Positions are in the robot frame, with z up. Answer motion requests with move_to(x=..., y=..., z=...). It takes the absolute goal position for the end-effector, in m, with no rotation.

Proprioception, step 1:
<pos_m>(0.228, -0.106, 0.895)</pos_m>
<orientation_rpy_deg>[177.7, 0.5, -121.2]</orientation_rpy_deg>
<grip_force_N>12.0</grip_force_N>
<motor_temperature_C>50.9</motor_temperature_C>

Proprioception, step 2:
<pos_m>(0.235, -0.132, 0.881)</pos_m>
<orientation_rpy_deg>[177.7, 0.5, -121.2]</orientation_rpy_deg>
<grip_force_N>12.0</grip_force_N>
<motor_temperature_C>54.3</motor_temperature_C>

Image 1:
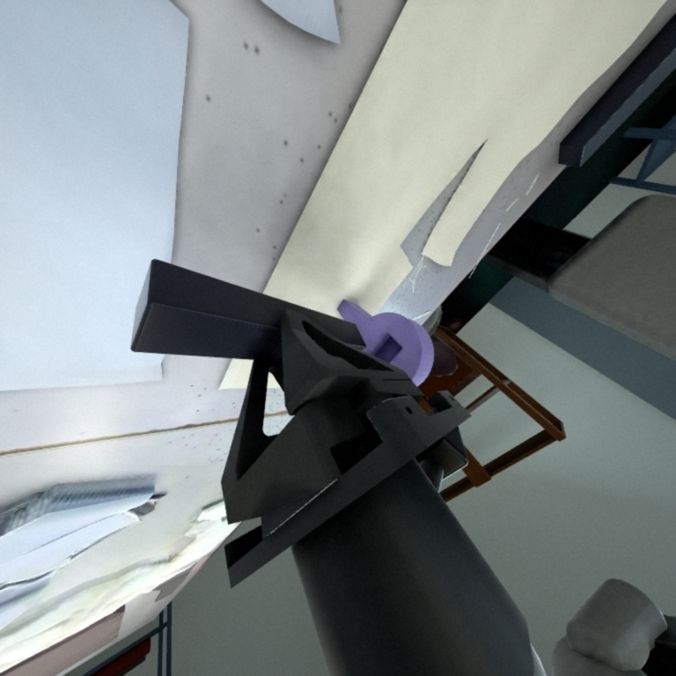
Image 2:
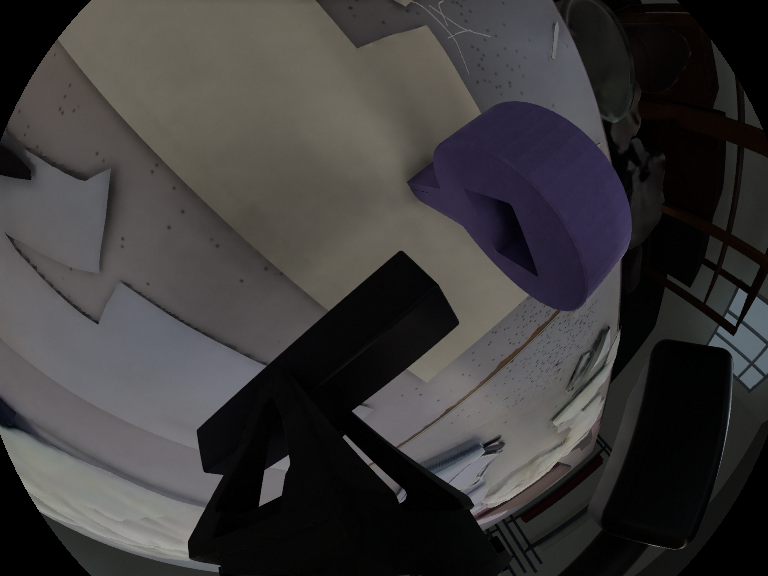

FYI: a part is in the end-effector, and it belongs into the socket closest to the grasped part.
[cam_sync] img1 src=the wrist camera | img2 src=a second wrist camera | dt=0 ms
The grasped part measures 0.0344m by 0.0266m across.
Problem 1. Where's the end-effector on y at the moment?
-0.132
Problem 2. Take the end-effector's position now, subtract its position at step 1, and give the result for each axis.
(0.007, -0.026, -0.014)
